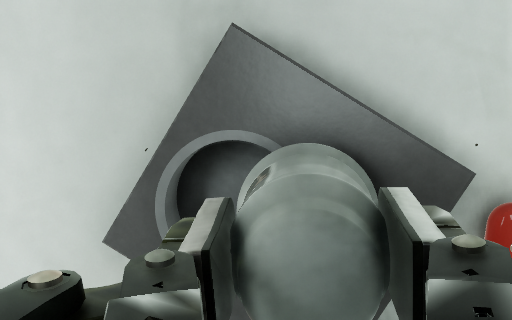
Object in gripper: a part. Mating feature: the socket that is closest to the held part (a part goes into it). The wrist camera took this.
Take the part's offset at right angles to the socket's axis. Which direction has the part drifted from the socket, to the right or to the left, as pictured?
It has drifted to the right.
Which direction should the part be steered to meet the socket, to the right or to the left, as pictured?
It should be steered to the left.
